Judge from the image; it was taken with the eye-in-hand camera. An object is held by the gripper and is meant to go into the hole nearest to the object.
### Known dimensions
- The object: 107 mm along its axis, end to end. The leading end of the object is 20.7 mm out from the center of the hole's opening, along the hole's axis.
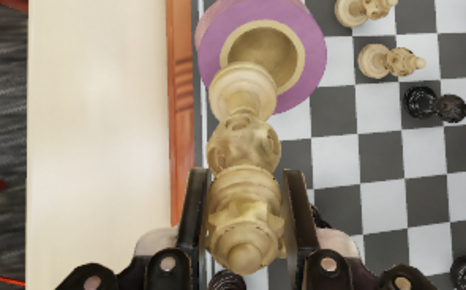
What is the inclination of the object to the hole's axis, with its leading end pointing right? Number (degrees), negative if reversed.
1
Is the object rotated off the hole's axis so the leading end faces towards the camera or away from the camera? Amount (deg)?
Away, 1°
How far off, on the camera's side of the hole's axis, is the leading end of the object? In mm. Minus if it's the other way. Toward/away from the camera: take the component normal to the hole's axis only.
-7
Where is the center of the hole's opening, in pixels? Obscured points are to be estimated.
(263, 60)
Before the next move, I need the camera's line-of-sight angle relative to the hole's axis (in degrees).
26°
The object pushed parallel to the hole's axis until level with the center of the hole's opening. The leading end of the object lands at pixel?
(241, 74)
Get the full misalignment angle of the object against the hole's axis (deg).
2°
